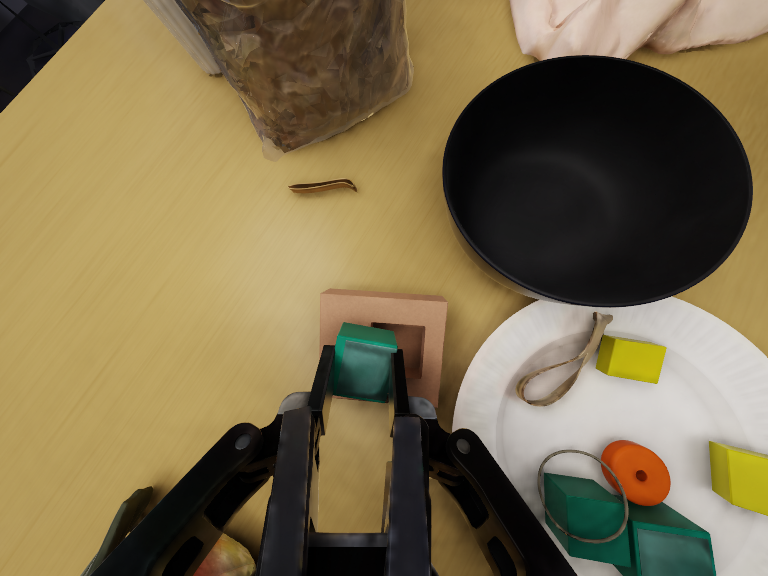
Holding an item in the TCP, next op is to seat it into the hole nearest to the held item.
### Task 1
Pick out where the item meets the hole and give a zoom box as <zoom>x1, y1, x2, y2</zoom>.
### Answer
<zoom>280, 240, 480, 440</zoom>
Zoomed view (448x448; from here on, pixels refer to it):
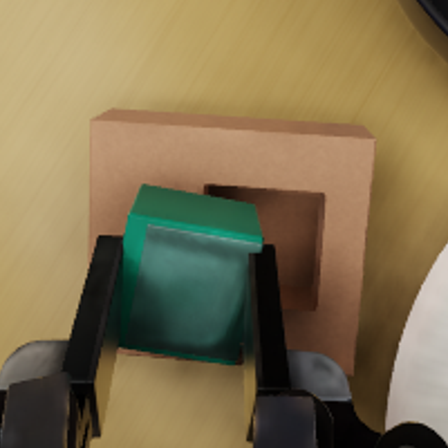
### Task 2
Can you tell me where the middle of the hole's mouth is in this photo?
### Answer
(260, 248)
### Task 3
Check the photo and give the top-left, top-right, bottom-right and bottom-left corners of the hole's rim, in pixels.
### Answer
(203, 183), (327, 192), (317, 311), (197, 301)
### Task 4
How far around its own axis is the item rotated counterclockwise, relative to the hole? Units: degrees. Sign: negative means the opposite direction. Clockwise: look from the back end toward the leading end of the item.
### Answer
-9
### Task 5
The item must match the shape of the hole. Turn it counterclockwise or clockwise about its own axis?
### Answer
counterclockwise
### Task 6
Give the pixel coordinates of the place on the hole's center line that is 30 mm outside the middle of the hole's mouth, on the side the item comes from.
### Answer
(259, 298)
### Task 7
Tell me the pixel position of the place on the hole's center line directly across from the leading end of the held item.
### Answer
(260, 260)
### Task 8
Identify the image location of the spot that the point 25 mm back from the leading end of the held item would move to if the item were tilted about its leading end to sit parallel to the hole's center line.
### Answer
(172, 292)
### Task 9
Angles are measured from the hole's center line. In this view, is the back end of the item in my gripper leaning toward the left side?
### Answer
No
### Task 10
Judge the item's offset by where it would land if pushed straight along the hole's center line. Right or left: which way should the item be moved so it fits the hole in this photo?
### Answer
right
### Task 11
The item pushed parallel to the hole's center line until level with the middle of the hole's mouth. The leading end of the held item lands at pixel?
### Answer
(191, 239)
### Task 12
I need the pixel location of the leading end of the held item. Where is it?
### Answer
(187, 249)
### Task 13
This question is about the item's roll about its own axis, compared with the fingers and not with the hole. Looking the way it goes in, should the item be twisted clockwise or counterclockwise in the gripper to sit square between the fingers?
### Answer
It should be twisted counterclockwise in the gripper.
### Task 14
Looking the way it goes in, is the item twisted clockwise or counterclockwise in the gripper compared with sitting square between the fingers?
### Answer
It's twisted clockwise in the gripper.
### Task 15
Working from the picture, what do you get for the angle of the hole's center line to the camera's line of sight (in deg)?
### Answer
24°
